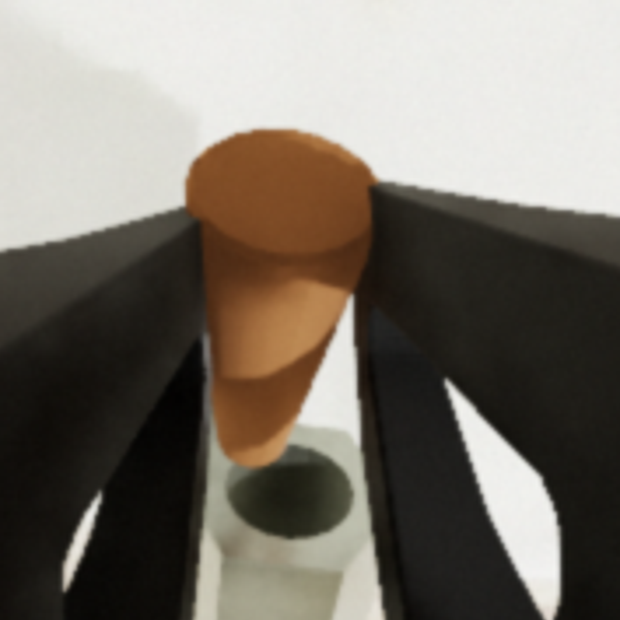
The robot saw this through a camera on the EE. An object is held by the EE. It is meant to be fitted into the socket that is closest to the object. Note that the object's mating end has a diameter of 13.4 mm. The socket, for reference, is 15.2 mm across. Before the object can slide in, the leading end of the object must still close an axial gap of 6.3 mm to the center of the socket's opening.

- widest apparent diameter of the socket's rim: 129 px
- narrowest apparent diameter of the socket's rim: 93 px
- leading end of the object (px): (251, 444)
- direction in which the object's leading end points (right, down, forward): [-0.15, 0.79, 0.60]
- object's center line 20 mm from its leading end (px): (265, 336)
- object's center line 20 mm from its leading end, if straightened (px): (268, 309)
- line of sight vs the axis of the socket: 42 degrees
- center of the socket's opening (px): (289, 489)

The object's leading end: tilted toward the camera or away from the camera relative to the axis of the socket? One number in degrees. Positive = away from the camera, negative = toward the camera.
11

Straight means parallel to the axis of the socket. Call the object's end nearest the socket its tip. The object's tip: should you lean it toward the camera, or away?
toward
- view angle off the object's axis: 33 degrees
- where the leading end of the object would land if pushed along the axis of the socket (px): (246, 480)
